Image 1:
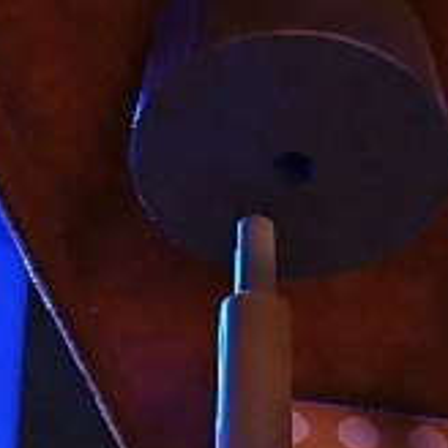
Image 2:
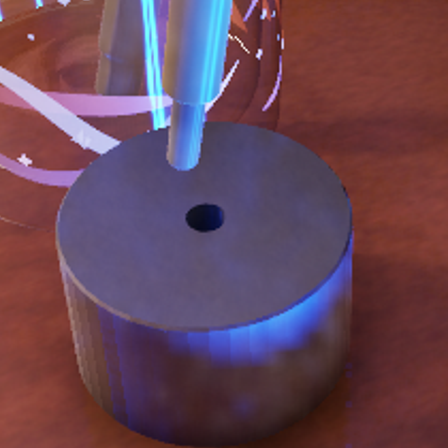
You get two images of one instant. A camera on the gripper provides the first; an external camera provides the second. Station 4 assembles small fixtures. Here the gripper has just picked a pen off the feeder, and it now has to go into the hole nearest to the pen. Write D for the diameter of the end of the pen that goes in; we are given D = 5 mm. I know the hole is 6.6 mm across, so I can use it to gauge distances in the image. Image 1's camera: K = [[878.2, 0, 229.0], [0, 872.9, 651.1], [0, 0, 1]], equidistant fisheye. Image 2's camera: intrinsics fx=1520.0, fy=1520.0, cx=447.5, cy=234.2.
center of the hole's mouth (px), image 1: [292, 169]
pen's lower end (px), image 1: [256, 225]
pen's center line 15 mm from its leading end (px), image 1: [255, 313]
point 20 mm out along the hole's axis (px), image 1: [294, 253]
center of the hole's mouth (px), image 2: [205, 217]
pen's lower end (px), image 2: [182, 160]
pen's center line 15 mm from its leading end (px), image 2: [191, 84]
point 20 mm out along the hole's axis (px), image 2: [198, 129]
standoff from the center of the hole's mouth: 19.2 mm
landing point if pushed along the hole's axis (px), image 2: [190, 245]
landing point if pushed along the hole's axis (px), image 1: [257, 146]
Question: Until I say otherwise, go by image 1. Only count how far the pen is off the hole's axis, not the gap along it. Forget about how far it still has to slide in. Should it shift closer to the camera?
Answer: No
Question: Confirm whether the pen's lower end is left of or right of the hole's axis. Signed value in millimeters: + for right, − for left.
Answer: -5.2
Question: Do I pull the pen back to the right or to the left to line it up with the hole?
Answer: right
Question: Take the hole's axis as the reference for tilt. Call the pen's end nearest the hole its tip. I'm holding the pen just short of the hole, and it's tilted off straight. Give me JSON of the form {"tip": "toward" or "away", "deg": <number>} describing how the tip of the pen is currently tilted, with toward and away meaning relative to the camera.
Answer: {"tip": "toward", "deg": 9}
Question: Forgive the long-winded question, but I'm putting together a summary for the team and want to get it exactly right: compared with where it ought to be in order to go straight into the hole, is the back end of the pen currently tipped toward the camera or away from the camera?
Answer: Away
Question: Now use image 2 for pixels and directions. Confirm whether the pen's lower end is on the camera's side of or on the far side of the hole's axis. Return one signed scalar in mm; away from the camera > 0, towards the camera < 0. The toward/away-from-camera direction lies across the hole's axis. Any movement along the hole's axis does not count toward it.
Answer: -6.2
